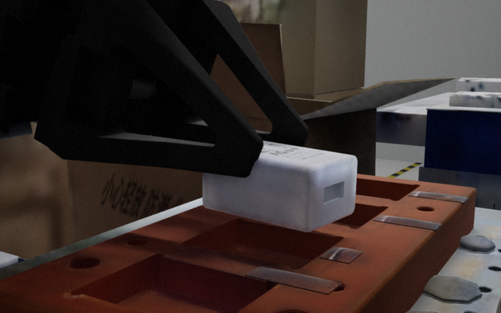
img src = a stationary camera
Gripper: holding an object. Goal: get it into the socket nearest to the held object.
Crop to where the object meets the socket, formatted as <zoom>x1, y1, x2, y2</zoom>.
<zoom>100, 3, 410, 313</zoom>
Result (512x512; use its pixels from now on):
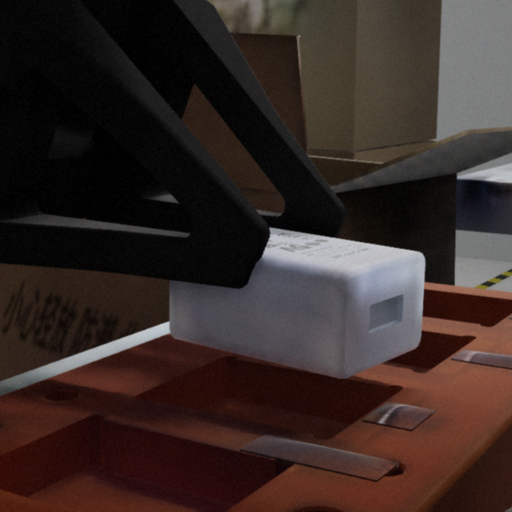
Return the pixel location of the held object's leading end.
(296, 344)
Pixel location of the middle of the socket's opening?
(270, 392)
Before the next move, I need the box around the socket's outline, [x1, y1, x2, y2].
[129, 355, 407, 441]
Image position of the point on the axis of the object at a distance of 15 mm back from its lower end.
(297, 279)
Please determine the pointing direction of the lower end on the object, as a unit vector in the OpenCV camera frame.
[-0.01, 0.98, 0.19]
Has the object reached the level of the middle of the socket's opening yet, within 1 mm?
No
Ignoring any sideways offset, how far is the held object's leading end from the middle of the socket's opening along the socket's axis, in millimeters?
8.3 mm
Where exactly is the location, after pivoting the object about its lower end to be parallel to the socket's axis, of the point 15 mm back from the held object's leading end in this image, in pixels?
(296, 279)
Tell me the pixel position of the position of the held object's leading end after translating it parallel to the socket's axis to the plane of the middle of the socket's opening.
(295, 380)
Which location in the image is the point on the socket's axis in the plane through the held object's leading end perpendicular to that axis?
(271, 355)
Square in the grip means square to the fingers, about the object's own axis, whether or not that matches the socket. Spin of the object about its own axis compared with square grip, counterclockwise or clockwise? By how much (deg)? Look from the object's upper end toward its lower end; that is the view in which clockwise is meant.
6° clockwise
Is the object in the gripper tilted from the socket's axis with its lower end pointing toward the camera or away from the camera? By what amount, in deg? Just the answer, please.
0°
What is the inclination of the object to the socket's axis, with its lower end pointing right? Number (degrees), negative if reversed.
0
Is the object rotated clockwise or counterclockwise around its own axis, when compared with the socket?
Clockwise
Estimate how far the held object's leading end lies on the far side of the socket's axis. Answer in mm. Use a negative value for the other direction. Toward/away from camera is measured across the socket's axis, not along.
8.9
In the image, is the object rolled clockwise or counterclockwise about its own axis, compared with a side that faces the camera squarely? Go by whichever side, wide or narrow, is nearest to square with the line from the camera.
Clockwise
